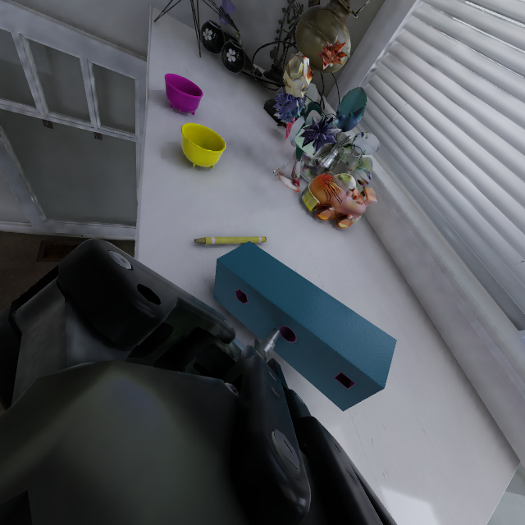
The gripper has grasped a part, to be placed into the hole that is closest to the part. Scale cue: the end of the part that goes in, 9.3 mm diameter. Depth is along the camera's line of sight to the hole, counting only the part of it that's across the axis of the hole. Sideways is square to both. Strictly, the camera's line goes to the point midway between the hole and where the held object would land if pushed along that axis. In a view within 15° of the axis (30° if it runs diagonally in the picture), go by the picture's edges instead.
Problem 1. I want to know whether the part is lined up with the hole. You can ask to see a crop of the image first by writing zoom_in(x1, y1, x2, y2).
zoom_in(240, 270, 340, 370)
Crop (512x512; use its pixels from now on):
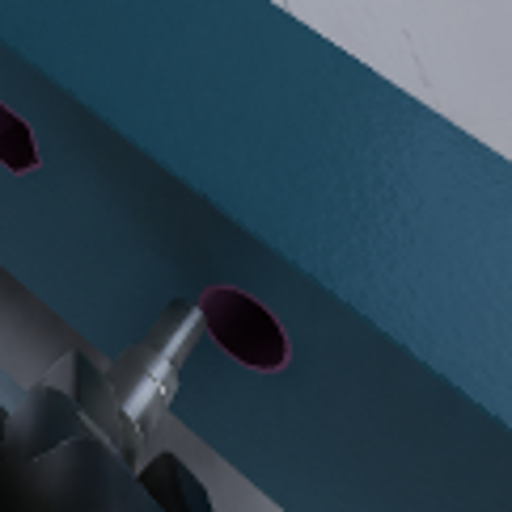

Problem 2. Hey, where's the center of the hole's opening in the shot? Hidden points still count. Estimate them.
(243, 328)

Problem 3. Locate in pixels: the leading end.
(187, 314)

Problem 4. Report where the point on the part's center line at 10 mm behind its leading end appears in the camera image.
(154, 364)

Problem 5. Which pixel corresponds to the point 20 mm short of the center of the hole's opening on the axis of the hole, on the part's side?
(162, 428)

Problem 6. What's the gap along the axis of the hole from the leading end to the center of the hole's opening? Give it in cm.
0.6 cm

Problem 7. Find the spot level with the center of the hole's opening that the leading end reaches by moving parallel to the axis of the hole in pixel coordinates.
(210, 288)

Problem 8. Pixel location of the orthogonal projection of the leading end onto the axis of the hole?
(221, 356)

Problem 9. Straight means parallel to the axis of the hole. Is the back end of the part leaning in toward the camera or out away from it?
toward

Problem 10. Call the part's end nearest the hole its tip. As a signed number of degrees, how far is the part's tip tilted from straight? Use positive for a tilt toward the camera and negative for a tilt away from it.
-6°

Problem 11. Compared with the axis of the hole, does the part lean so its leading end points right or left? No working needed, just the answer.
left

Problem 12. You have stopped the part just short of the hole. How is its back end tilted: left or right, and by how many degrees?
Right, 5°

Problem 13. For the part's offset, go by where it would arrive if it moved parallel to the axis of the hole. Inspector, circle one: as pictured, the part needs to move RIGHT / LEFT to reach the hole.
Right

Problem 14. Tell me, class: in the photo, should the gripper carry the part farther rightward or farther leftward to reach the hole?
It should carry it farther rightward.

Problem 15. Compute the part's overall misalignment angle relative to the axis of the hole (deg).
8
